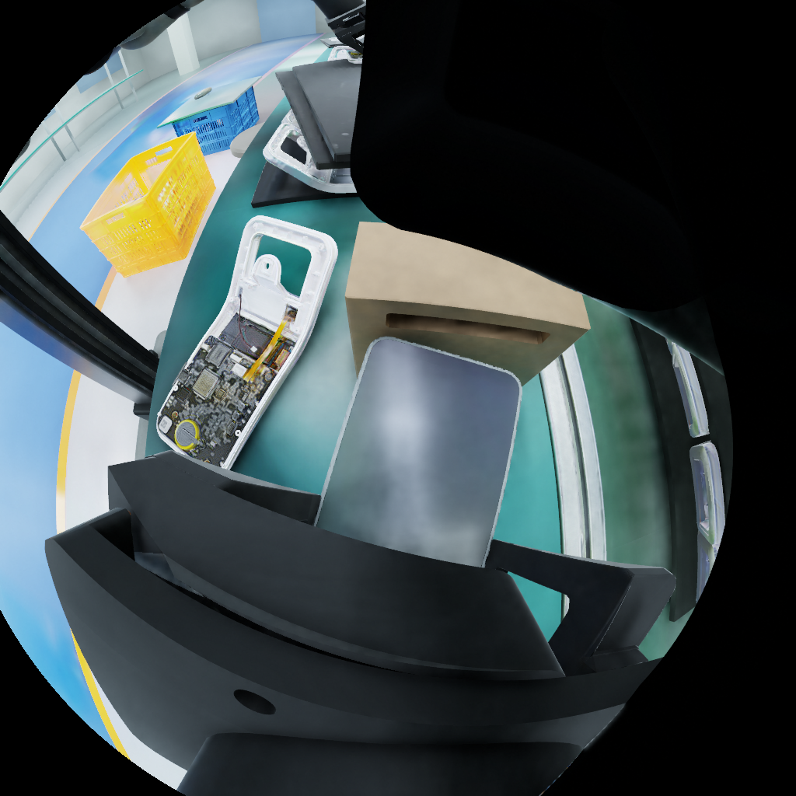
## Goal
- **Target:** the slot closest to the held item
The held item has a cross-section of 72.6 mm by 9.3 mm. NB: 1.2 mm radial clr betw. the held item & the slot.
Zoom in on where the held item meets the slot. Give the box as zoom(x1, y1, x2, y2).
zoom(300, 310, 640, 650)
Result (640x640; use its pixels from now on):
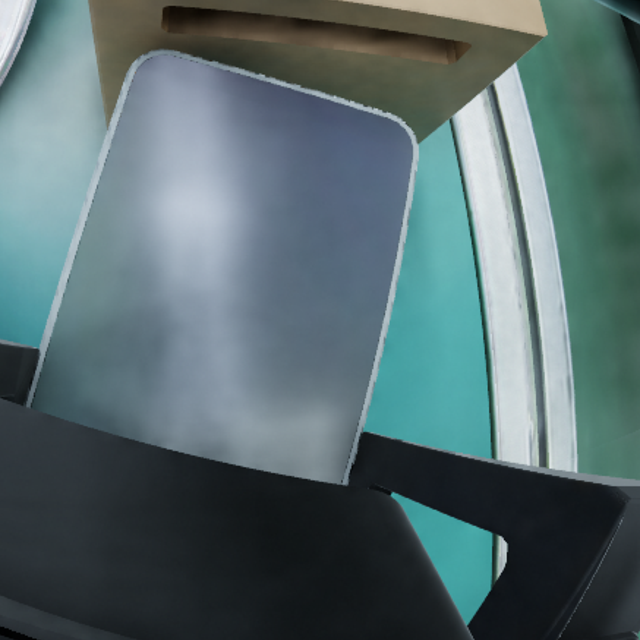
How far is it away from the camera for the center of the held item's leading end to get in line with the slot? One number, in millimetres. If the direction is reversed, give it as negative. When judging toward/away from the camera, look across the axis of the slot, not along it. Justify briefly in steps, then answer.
Leading end at [281, 87], slot at [323, 34]
Gap along the axis ≈ 8.3 mm
Pushed straight in, it lands at [281, 57]
Its miss has a component of 21.5 px further from the camera
Scale that way ≈ 2.06 px/mm
Offset = 21.5 / 2.06 = 10.4 mm
=> -10.4
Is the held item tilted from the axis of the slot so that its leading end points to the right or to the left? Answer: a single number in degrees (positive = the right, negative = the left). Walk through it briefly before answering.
Leading end at [281, 87]
50 mm back along its center line: [231, 288]
If it were straight, that would be at [279, 295]
The difference has a component of 47.9 px to the left
At about 4.54 px/mm, that's 47.9 / 4.54 = 10.6 mm
Its tail end leans asin(10.6 / 50) = 12° that way, so its leading end points to the right
=> 12
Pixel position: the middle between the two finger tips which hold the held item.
[195, 423]
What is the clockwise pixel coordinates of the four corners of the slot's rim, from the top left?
[162, 4], [474, 43], [453, 65], [160, 32]
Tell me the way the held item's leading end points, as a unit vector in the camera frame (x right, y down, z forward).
[0.26, -0.92, 0.28]
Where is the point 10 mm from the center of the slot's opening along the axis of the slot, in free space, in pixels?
[325, 72]
